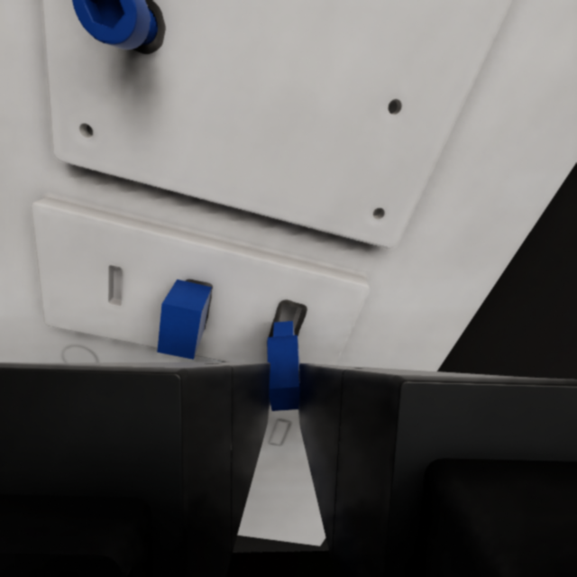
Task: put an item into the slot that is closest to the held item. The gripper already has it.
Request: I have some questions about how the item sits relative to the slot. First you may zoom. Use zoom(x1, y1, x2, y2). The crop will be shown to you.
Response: zoom(200, 260, 350, 410)
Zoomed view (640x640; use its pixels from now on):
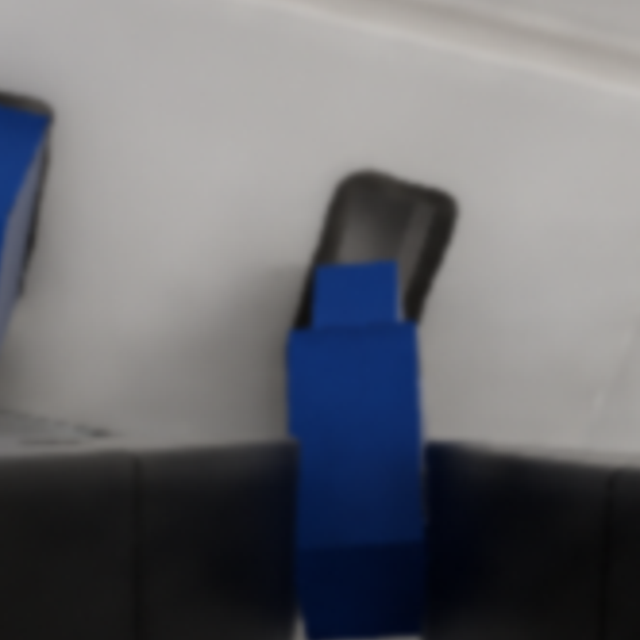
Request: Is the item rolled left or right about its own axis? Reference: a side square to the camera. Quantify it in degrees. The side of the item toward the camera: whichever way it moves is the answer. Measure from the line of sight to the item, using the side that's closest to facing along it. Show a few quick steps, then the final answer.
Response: Across its leading end, its midline runs from (328, 352) to (406, 346)
Square to the camera, that would run from (328, 348) to (406, 349)
So it's rolled about 7° left
Answer: left, 7 deg
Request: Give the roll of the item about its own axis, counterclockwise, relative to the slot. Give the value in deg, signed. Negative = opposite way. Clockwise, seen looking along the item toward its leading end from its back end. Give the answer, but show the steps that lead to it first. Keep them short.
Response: Across its leading end, its midline runs from (328, 352) to (406, 346)
Matched to the slot, that would run from (329, 341) to (405, 357)
So it's rolled about 21° counterclockwise
Answer: 21
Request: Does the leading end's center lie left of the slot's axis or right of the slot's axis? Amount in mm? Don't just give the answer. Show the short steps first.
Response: Leading end at (367, 349), slot at (370, 284)
Gap along the axis ≈ 8.7 mm
Pushed straight in, it lands at (367, 289)
Its miss has a component of 2.2 px left
Scale that way ≈ 10.94 px/mm
Offset = 2.2 / 10.94 = 0.2 mm
Answer: left, 0.2 mm
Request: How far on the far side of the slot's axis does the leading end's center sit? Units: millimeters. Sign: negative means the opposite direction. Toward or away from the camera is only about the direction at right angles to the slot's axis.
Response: 0.6
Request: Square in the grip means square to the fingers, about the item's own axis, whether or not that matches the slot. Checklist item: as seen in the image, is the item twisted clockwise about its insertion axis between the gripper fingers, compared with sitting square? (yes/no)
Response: No
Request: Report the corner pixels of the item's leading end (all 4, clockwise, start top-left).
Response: (315, 266), (396, 260), (415, 425), (340, 431)
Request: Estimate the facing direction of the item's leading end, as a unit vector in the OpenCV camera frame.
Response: [0.00, -0.51, 0.86]
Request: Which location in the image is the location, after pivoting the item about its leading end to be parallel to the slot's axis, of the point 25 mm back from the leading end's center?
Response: (366, 572)
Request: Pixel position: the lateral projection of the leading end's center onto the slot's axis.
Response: (369, 344)
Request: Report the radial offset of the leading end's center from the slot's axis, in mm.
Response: 0.6 mm
